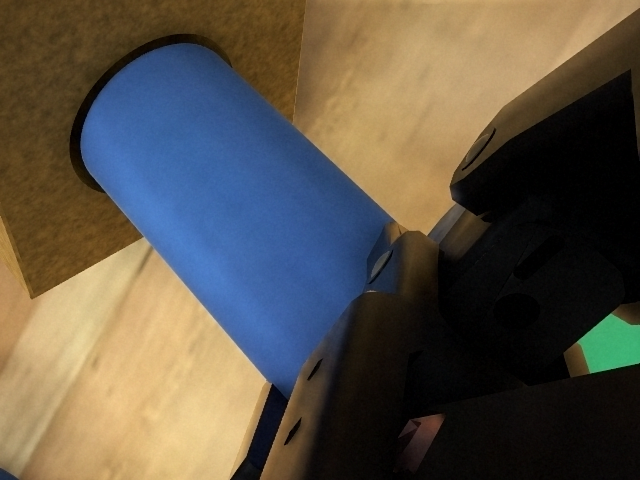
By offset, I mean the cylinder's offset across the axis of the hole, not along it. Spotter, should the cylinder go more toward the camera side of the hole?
No
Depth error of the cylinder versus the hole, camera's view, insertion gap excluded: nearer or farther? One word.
nearer
